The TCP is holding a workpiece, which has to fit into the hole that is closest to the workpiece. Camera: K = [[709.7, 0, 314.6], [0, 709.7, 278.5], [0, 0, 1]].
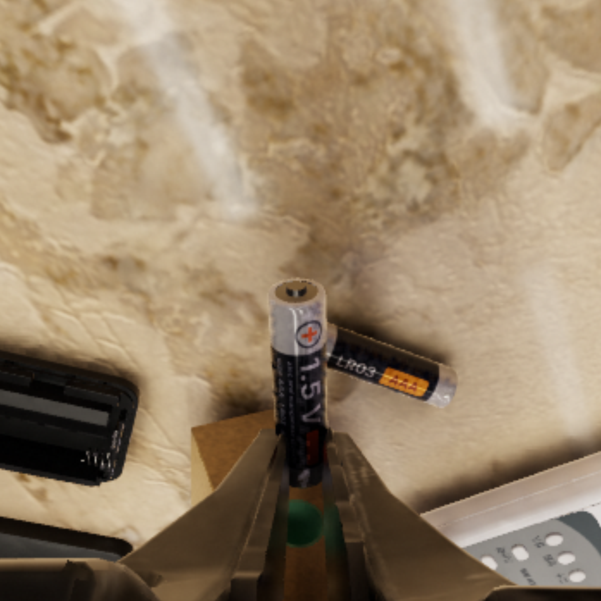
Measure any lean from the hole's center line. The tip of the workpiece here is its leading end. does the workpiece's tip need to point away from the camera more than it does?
yes
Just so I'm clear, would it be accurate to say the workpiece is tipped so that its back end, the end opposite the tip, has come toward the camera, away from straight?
No
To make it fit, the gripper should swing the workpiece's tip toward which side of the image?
Left
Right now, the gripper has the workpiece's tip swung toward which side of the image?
Right
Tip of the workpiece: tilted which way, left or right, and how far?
6.9° to the right
